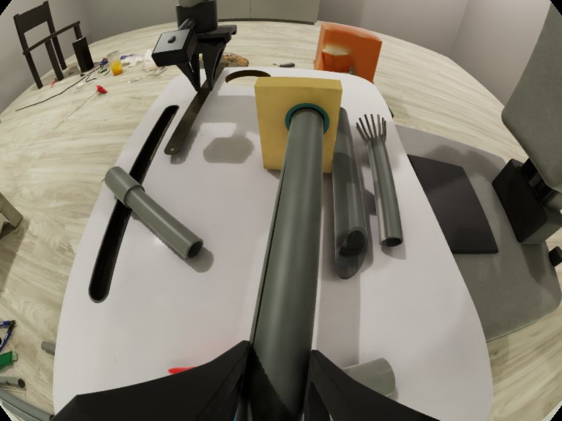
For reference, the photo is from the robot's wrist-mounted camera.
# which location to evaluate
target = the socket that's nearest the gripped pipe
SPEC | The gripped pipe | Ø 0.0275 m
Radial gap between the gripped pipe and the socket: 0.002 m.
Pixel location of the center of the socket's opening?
(307, 122)
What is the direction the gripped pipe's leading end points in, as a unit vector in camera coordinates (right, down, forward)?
[0.13, -0.79, 0.59]
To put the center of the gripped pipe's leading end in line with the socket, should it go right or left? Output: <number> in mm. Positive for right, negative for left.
0.0
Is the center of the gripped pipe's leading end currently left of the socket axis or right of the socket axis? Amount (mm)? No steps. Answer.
0.0 mm
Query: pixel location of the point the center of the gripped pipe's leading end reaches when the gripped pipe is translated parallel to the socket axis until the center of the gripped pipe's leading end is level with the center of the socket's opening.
(307, 120)
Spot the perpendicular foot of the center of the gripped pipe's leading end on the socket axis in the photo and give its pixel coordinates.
(307, 123)
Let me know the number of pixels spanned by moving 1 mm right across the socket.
1.1
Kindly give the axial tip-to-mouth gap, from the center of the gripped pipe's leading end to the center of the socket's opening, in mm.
2.3 mm
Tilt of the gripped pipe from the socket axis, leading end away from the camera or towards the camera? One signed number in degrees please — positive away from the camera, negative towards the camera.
1.3
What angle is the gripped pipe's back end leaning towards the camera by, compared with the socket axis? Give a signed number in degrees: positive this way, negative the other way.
1.3
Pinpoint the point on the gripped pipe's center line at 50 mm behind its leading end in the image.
(303, 158)
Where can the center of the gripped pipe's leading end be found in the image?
(307, 122)
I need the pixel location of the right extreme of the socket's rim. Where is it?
(325, 123)
